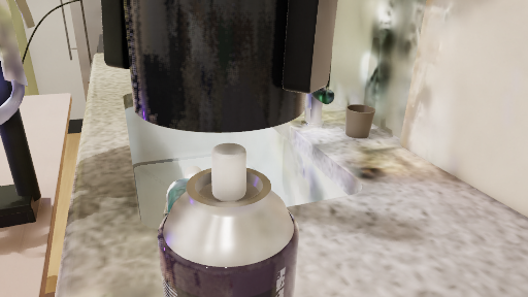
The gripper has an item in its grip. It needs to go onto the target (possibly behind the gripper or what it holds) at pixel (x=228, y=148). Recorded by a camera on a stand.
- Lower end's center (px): (221, 102)
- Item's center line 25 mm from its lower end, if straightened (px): (220, 18)
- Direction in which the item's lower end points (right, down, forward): [-0.03, 0.92, 0.40]
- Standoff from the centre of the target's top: 1.7 cm
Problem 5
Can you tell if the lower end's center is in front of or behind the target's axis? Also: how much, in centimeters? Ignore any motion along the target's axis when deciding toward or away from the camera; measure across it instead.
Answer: In front, 0.4 cm
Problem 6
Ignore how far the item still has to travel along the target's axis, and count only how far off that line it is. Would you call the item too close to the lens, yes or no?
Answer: Yes
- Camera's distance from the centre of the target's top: 12.8 cm
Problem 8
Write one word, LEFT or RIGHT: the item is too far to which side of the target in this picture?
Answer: LEFT
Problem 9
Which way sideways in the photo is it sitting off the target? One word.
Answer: left
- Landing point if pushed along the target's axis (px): (222, 152)
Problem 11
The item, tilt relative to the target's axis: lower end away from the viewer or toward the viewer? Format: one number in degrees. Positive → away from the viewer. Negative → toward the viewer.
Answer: 0.0
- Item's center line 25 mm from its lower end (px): (220, 18)
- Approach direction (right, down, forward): [-0.03, 0.92, 0.40]
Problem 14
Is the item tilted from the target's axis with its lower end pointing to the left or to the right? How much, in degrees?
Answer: Right, 0.1 degrees
